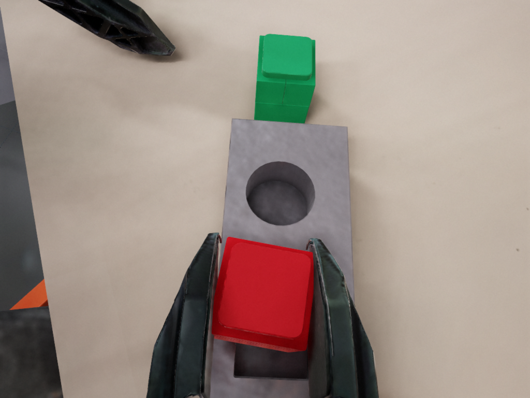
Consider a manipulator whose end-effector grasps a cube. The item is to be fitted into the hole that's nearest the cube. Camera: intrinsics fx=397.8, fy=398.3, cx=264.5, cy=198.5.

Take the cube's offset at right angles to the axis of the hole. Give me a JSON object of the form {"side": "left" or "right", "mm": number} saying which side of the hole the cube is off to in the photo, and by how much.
{"side": "left", "mm": 7.8}
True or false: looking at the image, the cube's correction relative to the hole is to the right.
True
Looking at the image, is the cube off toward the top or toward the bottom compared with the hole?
It's off toward the top of the image.
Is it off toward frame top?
Yes
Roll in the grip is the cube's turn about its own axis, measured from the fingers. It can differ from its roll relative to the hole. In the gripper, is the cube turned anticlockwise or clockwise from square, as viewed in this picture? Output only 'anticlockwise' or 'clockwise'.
clockwise
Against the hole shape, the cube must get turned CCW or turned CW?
CCW
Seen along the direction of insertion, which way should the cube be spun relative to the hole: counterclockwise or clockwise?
It should be spun counterclockwise.
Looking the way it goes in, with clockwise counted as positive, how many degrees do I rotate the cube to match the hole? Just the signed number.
-7
